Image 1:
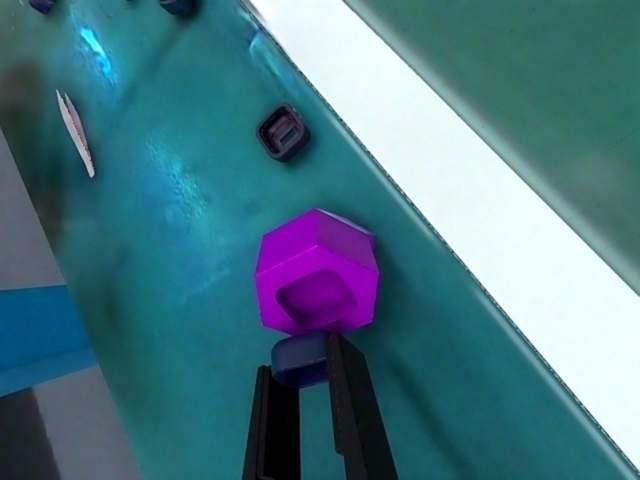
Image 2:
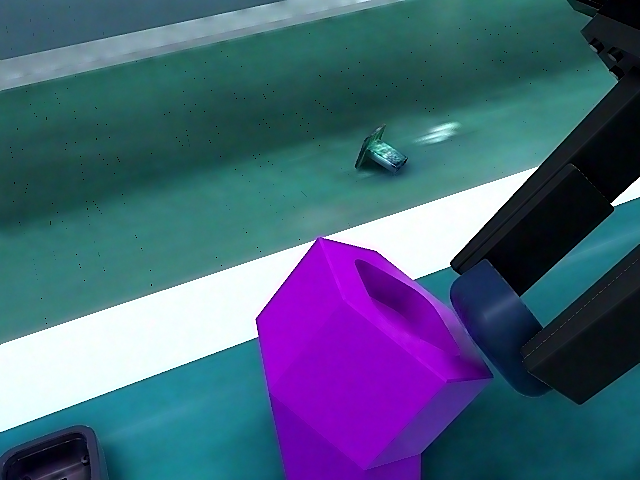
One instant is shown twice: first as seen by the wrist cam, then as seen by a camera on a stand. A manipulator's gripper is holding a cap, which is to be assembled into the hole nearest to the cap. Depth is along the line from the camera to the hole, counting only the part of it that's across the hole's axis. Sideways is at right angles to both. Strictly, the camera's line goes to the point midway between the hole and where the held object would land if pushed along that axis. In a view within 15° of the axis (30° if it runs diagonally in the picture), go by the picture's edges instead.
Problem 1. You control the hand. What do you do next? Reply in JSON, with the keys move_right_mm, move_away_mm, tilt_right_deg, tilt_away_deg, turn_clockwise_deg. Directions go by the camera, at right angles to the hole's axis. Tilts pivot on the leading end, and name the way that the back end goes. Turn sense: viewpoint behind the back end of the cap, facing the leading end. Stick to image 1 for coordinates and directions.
{"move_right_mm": 5.3, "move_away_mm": -21.4, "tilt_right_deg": -8, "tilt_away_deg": -14, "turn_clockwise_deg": -14}

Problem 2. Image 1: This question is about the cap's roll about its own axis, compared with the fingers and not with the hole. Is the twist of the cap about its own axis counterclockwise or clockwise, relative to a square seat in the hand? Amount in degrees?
19.3° clockwise
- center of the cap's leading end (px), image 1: (307, 342)
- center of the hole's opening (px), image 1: (317, 301)
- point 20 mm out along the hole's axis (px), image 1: (319, 337)
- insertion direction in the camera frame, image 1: [-0.04, -0.55, 0.83]
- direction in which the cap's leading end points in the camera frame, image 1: [-0.18, -0.73, 0.66]
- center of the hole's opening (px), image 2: (406, 305)
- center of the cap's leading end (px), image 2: (481, 346)
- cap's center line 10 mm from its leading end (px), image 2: (512, 324)
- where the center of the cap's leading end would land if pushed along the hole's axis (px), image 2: (467, 361)
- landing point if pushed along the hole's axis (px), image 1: (307, 332)
